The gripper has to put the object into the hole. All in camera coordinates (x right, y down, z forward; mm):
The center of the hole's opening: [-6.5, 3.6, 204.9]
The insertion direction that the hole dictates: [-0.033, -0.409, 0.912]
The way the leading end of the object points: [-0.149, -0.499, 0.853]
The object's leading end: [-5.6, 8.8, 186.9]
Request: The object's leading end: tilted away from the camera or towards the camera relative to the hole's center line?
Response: Towards
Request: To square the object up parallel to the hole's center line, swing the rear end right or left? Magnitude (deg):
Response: Left, 7°
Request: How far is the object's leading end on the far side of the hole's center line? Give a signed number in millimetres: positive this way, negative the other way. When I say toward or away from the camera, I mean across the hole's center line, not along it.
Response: -2.6
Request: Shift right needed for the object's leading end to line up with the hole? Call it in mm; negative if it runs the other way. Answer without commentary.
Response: -0.2
